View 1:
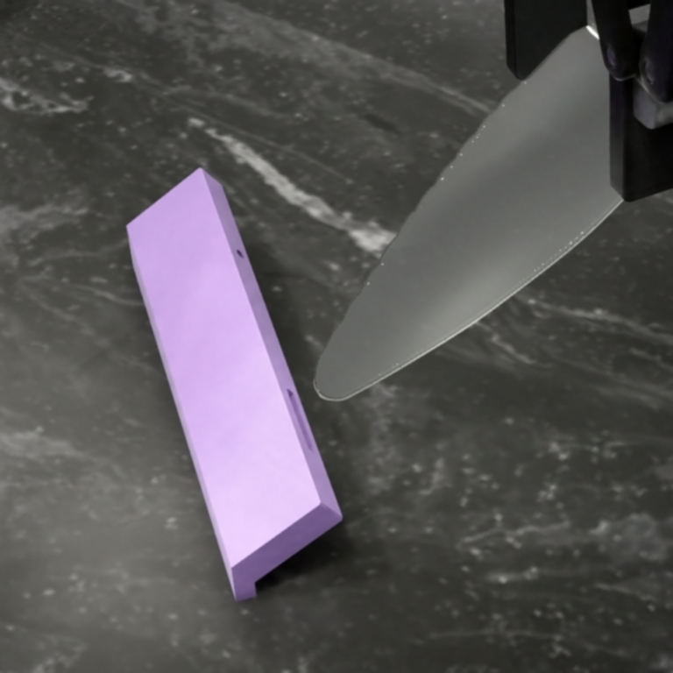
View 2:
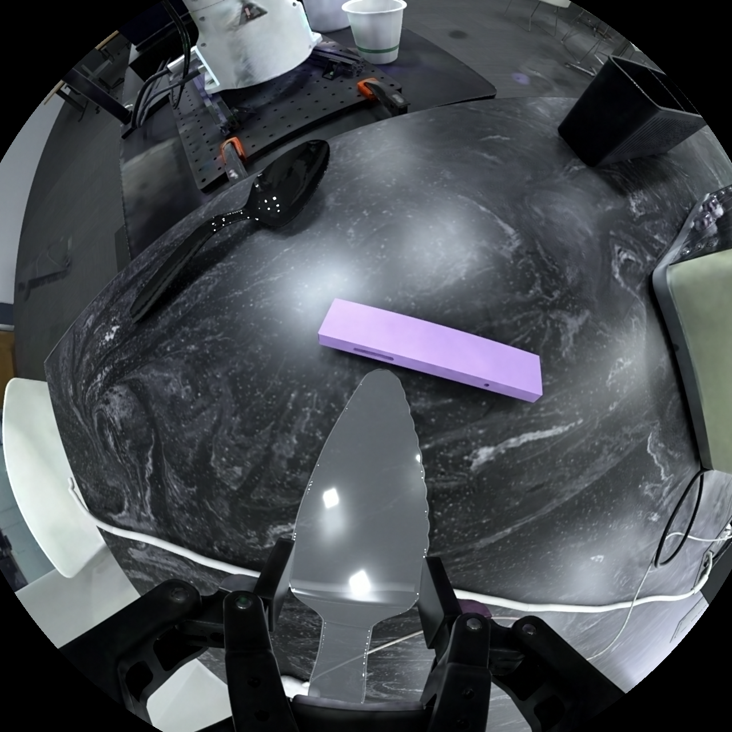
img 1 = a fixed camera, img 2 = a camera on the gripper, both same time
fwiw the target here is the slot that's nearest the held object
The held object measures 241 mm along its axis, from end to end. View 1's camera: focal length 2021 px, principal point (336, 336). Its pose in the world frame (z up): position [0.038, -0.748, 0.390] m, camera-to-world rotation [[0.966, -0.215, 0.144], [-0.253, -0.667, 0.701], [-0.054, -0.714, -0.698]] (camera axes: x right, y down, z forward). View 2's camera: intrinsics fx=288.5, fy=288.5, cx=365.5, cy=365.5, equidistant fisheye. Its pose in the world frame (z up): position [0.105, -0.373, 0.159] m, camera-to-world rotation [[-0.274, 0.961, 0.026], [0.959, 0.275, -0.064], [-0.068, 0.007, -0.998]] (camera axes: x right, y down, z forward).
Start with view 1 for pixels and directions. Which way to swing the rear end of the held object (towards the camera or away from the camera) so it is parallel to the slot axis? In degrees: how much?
5° towards
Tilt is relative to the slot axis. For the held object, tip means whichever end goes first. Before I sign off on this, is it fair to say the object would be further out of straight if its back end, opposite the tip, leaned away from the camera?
Yes
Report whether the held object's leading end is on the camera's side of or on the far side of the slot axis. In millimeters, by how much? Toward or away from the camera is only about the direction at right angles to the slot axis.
7 mm to the far side
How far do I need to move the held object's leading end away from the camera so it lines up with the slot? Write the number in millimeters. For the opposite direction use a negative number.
-7
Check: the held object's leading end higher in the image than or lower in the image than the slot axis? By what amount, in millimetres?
4 mm higher
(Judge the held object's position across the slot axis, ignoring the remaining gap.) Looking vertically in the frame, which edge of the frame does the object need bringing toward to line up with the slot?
The bottom edge
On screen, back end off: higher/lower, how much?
Higher, 6°
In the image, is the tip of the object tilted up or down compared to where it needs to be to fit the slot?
down
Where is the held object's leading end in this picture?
(316, 391)
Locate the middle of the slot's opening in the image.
(300, 420)
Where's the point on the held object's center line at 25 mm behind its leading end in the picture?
(383, 330)
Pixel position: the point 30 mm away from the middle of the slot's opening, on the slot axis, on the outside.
(387, 356)
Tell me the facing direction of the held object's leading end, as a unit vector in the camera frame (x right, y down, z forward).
[-0.73, 0.66, 0.18]
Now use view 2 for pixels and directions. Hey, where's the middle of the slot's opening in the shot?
(373, 354)
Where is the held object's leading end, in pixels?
(383, 368)
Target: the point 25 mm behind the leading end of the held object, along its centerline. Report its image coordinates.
(378, 409)
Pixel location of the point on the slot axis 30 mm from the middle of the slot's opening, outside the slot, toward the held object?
(358, 399)
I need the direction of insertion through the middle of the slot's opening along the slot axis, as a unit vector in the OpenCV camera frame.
[0.27, -0.80, 0.53]
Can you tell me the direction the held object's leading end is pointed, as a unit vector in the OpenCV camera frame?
[0.13, -0.83, 0.55]
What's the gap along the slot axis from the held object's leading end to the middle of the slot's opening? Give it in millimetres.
6 mm
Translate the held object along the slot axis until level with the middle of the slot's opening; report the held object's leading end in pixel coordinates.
(386, 360)
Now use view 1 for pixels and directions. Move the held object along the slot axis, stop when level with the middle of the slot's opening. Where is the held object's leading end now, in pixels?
(298, 404)
